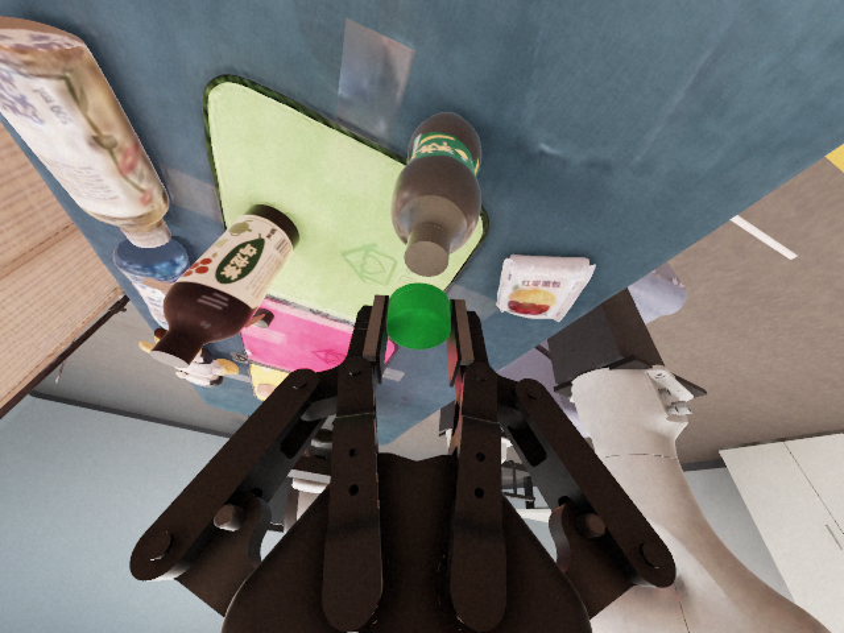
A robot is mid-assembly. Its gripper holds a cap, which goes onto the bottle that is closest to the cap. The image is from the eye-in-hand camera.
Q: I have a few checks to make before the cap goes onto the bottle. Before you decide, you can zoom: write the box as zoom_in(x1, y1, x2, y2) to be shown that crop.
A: zoom_in(350, 180, 510, 340)
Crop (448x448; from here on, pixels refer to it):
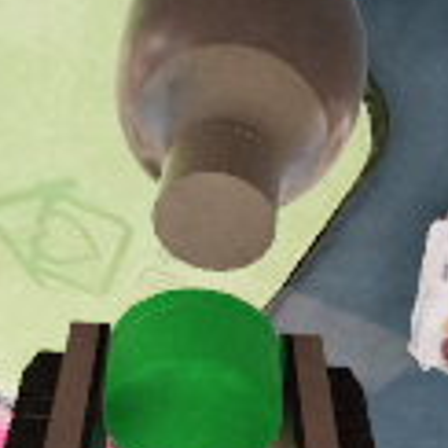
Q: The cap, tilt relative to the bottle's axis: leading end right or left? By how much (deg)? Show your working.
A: Leading end at (194, 350)
10 mm back along its center line: (193, 391)
If it were straight, that would be at (187, 393)
The difference has a component of 5.9 px right
At about 5.85 px/mm, that's 5.9 / 5.85 = 1.0 mm
Its tail end leans asin(1.0 / 10) = 6° that way, so its leading end points left
Final answer: left, 6°
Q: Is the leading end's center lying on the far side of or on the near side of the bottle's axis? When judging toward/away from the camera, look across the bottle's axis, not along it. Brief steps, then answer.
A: Leading end at (194, 350), bottle at (213, 225)
Gap along the axis ≈ 32.2 mm
Pushed straight on, it lands at (214, 232)
Its miss has a component of 6.7 px to the far side
Scale that way ≈ 3.79 px/mm
Offset = 6.7 / 3.79 = 1.8 mm
Final answer: far side
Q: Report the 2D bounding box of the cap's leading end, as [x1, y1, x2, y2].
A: [109, 284, 280, 404]
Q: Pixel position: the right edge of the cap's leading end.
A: (278, 358)
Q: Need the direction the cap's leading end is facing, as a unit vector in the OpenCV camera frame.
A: [0.01, -0.74, 0.67]
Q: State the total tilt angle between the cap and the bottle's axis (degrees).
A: 7°
